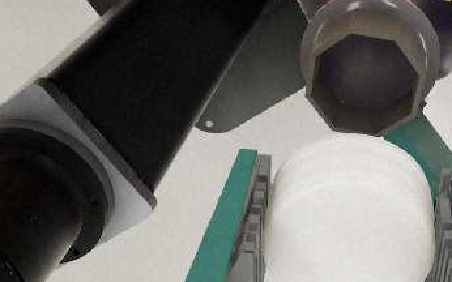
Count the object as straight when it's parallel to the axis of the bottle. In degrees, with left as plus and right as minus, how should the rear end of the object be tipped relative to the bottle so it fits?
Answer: +4°
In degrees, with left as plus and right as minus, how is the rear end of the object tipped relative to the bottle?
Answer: -4°
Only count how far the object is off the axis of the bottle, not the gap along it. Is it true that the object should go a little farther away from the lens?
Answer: No
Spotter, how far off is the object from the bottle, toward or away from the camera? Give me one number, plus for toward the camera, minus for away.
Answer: -14.6 mm
